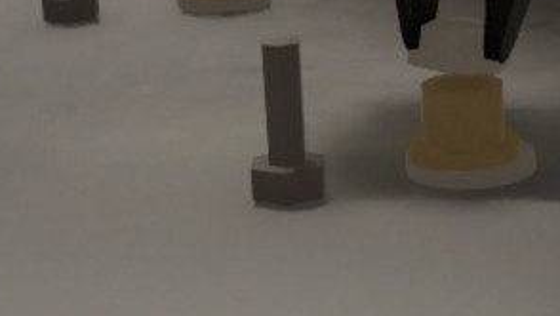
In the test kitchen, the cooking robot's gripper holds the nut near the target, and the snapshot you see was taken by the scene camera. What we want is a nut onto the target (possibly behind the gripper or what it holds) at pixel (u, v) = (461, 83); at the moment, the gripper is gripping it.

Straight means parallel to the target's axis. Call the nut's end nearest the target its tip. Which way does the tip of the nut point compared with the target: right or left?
Left

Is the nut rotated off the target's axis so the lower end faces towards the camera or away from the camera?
Towards

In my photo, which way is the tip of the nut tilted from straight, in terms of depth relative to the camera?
Toward the camera

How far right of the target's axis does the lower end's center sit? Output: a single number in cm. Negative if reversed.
-0.03

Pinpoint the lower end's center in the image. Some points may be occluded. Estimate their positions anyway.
(458, 65)

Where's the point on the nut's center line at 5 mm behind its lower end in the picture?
(462, 24)

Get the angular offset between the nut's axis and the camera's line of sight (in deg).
81°

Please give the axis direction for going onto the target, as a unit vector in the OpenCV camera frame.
[0.07, 0.93, 0.37]

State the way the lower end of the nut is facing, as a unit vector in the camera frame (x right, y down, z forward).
[-0.05, 0.96, 0.29]

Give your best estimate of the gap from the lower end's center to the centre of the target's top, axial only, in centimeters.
0.21 cm

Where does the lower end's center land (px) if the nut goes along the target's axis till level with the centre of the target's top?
(459, 82)

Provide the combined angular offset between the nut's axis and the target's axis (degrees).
8°
